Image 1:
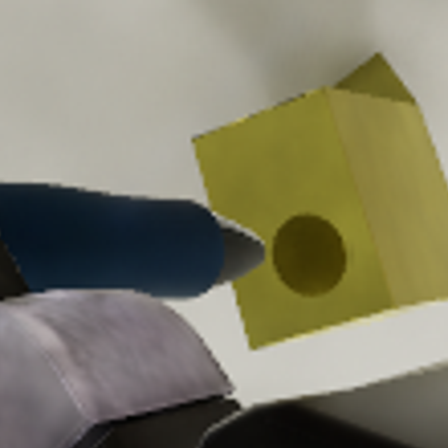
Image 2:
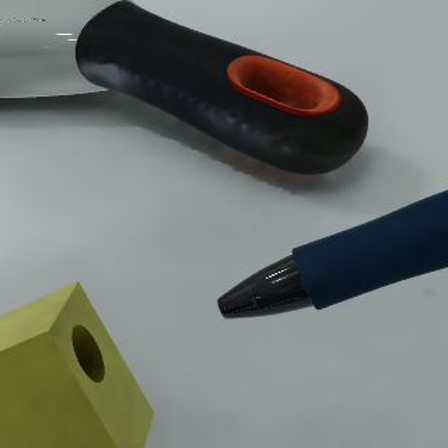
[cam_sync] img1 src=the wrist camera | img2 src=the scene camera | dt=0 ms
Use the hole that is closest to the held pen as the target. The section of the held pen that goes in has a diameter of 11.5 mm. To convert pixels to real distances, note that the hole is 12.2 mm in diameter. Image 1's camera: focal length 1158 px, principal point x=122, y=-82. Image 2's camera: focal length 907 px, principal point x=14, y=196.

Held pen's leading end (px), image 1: x=253, y=251
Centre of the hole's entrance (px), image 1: x=308, y=254
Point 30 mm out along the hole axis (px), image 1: x=213, y=263
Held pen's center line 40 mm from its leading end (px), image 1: x=50, y=243
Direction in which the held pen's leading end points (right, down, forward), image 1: [0.61, 0.24, 0.76]
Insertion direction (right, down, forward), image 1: [0.54, 0.20, 0.81]
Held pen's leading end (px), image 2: x=220, y=309
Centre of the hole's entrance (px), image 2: x=88, y=353
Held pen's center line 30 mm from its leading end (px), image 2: x=387, y=250
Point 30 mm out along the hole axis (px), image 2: x=225, y=296
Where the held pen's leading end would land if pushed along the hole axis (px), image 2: x=81, y=366
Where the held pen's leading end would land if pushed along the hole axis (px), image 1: x=343, y=245

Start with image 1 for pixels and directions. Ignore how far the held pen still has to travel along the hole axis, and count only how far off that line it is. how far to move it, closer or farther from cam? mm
farther, 5.9 mm

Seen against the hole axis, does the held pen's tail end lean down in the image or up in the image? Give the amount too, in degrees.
Up, 3.4°

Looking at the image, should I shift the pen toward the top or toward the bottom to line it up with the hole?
Shift it toward the bottom of the image.

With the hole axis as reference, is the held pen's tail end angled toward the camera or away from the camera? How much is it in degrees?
Away, 4.2°

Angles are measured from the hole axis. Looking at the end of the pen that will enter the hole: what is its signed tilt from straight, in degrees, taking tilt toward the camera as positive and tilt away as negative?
4.2°

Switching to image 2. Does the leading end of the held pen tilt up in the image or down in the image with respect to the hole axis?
Up

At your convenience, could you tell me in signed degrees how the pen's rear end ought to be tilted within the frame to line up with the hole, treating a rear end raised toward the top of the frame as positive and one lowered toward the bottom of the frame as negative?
+2.8°
